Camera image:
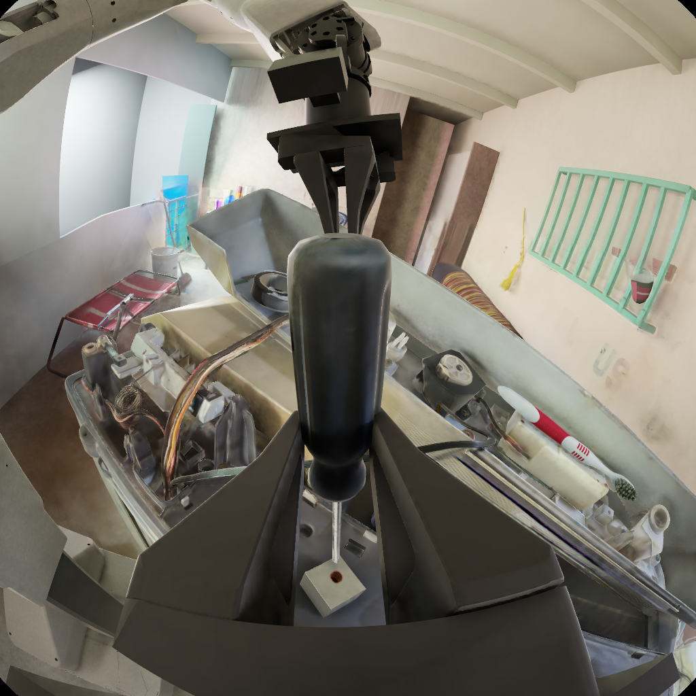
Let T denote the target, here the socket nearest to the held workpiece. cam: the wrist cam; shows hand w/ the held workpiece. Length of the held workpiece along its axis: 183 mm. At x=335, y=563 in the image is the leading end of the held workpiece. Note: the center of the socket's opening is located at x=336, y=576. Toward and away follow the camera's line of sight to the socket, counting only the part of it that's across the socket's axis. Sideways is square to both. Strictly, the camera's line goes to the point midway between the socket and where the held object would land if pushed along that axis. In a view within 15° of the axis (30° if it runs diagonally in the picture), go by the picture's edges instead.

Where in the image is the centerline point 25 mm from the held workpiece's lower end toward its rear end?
x=335, y=546
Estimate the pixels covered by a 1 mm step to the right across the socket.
1.7
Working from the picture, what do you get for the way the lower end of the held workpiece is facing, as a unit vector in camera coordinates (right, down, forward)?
[-0.02, 0.86, 0.50]
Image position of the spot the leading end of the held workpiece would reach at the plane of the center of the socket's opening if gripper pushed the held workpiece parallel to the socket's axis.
x=335, y=563
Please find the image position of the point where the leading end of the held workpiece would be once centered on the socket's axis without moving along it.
x=336, y=576
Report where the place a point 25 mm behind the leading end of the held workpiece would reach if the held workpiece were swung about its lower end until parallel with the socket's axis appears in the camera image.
x=345, y=547
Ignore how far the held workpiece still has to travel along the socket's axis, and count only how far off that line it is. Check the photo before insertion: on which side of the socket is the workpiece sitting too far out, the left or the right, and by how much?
The left, 4.9 mm
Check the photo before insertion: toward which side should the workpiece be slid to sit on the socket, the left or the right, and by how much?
The right, 4.9 mm
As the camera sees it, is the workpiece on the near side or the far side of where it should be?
the far side
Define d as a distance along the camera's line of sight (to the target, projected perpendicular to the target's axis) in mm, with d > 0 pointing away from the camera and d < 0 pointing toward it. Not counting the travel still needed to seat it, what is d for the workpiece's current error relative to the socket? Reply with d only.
7.7
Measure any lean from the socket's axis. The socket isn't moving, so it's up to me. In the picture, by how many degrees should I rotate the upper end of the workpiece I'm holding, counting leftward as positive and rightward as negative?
-11°
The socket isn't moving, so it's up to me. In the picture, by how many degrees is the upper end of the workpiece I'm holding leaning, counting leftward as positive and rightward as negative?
11°
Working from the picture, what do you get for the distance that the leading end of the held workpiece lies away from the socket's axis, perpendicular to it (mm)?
9.1
